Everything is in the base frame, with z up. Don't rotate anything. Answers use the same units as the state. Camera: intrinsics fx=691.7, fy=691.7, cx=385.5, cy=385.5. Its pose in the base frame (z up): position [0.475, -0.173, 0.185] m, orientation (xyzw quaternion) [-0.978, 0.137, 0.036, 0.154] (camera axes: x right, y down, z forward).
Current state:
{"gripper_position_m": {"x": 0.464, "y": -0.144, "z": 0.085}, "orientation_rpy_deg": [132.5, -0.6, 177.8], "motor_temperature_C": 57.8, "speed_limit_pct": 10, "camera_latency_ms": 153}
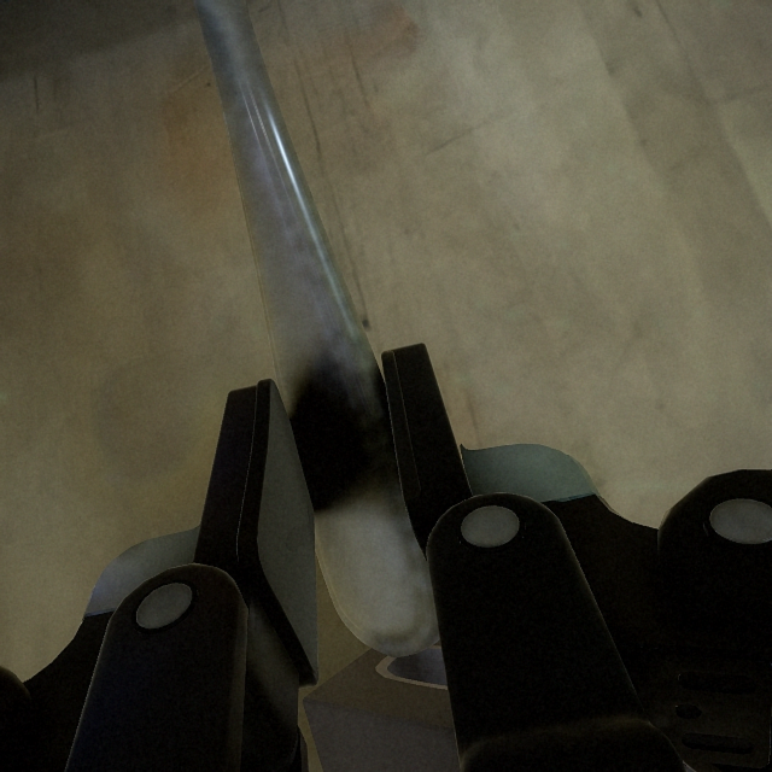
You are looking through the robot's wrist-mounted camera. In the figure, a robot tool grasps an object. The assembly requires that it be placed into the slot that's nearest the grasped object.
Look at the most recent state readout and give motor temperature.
57.8 C

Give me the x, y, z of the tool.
{"x": 0.464, "y": -0.144, "z": 0.085}

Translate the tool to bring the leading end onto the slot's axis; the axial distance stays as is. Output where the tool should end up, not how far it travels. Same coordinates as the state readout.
{"x": 0.471, "y": -0.143, "z": 0.083}

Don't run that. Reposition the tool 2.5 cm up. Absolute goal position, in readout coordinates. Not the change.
{"x": 0.464, "y": -0.144, "z": 0.110}
